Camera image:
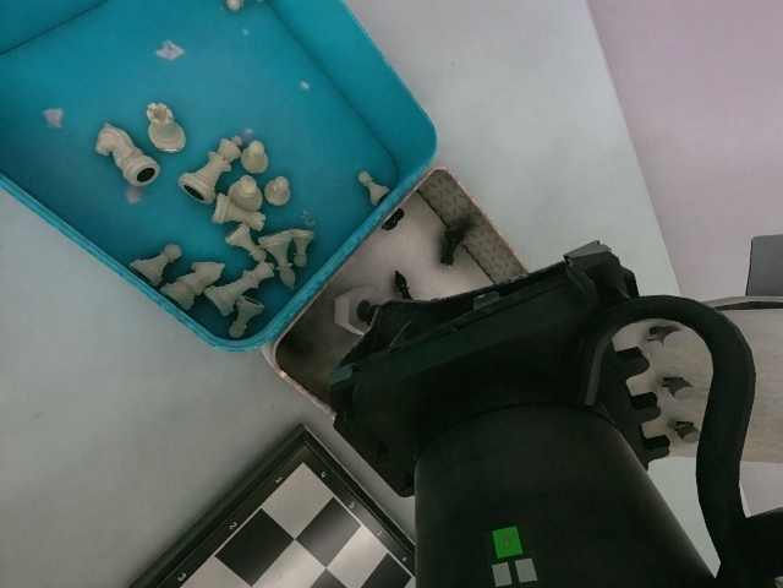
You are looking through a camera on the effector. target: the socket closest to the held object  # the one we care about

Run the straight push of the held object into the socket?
No. Tilt the held object's tail end 3 degrees nearer to the camera, pivoting on its leading end. Move the held object 3 mm toward the top of the picture and 5 mm nearer to the camera. Then push it straight in.

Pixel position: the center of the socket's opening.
(368, 311)

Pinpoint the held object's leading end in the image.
(375, 316)

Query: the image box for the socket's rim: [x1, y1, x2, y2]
[356, 298, 380, 324]

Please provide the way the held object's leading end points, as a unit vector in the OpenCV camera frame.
[-0.50, 0.04, 0.86]

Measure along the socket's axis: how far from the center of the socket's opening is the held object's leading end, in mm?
1 mm

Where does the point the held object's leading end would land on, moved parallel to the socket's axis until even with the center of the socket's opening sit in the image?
(375, 316)

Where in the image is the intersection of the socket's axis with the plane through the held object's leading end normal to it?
(369, 311)
